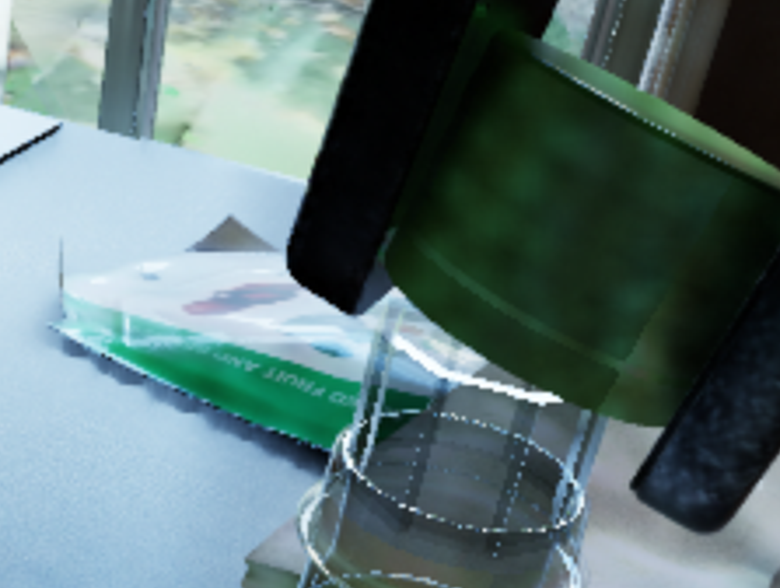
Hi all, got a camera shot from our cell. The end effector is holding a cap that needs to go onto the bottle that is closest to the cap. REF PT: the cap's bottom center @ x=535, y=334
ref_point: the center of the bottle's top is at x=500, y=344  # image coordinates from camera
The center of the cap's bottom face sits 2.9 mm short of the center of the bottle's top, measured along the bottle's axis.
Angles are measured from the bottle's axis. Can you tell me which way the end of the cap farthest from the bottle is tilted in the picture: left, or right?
Right
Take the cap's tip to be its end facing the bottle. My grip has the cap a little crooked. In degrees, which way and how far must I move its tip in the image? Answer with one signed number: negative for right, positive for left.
-12°
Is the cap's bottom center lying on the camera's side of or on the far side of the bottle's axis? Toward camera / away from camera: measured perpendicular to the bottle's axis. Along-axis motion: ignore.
camera's side
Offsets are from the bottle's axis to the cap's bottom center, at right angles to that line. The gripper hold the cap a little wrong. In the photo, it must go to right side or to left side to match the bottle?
Left side
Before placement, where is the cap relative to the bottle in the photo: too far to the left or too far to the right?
It's too far to the right.
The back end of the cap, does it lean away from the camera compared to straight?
Yes
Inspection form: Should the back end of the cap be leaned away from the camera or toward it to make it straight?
The back end should be leaned 5° toward the camera.
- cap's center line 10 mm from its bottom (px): x=602, y=213
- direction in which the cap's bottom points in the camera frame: [-0.43, 0.79, 0.44]
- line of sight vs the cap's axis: 76 degrees
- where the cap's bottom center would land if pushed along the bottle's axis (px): x=525, y=369
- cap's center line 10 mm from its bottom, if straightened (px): x=573, y=204
